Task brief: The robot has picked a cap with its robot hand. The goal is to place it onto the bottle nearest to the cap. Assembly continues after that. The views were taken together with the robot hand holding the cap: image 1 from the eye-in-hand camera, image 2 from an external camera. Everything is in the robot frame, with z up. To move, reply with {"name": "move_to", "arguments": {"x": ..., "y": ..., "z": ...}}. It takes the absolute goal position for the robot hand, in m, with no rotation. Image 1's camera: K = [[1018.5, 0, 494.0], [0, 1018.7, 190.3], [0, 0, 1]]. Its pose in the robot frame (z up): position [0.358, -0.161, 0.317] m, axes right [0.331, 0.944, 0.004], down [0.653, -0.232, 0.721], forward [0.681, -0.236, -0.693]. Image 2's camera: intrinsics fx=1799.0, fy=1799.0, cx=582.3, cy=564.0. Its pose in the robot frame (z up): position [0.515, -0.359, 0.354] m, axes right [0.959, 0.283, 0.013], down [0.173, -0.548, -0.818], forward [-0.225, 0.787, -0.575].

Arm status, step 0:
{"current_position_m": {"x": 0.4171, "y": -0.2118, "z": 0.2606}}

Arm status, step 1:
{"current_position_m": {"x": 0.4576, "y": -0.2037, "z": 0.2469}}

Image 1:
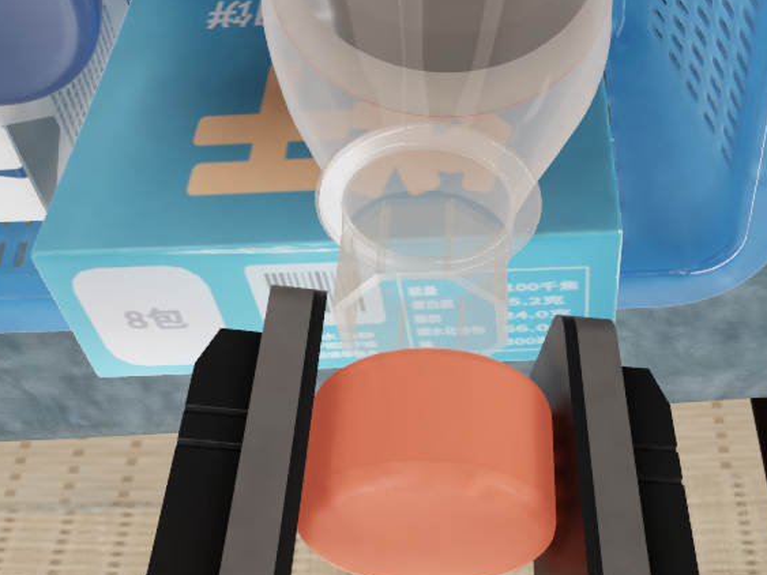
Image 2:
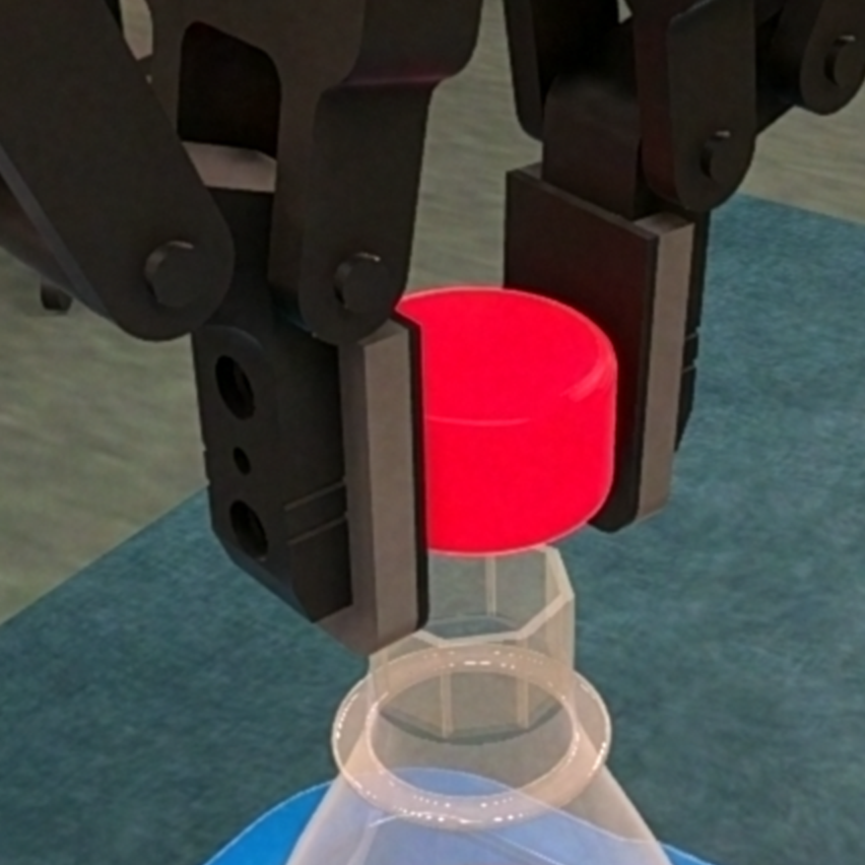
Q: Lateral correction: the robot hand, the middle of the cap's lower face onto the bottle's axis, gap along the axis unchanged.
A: {"name": "move_to", "arguments": {"x": 0.4569, "y": -0.2054, "z": 0.2469}}

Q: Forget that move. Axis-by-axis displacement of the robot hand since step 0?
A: {"x": 0.0405, "y": 0.0081, "z": -0.0137}
